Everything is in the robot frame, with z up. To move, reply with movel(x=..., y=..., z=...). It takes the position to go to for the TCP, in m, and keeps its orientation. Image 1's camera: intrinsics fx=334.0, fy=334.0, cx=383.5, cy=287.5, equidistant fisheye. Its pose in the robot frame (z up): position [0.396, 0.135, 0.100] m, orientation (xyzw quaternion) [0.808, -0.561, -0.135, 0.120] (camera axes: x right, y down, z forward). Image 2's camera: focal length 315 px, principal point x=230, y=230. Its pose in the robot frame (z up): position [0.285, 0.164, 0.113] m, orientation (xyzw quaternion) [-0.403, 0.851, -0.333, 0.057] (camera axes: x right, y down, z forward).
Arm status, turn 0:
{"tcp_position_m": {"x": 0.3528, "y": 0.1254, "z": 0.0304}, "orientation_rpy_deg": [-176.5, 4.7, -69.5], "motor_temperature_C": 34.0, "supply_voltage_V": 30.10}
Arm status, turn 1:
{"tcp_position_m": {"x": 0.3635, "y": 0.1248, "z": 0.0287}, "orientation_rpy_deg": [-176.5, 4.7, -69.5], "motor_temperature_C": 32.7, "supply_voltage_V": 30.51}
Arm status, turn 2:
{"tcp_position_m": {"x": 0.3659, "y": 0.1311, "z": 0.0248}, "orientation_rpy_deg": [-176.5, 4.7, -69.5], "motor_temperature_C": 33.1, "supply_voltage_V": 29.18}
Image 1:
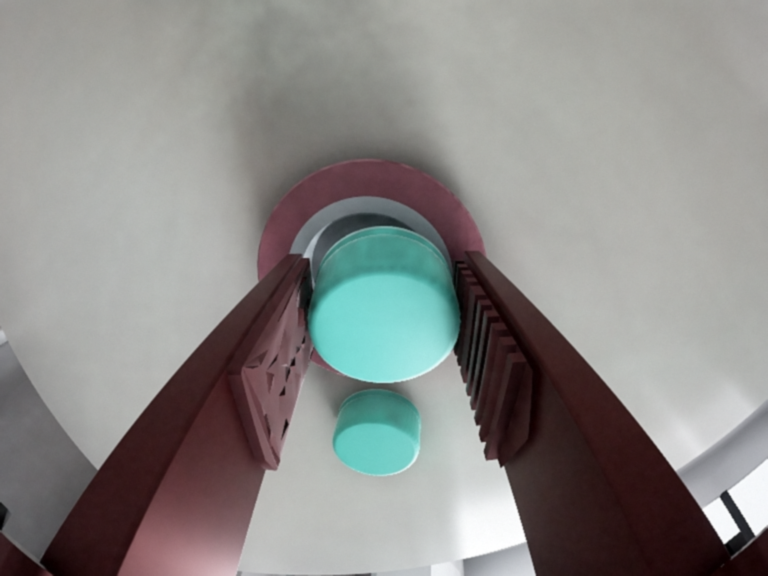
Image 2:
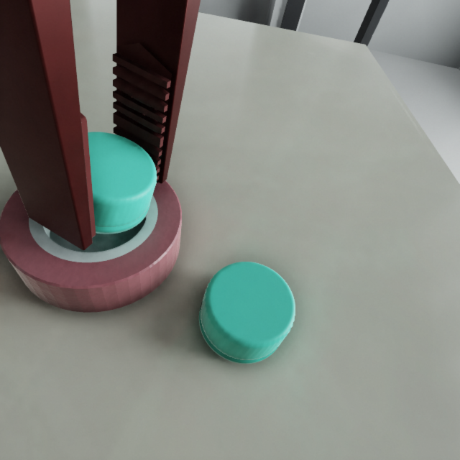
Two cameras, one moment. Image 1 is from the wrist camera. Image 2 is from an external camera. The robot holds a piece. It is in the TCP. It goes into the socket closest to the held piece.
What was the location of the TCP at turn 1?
{"x": 0.3635, "y": 0.1248, "z": 0.0287}
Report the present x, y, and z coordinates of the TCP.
{"x": 0.3659, "y": 0.1311, "z": 0.0248}
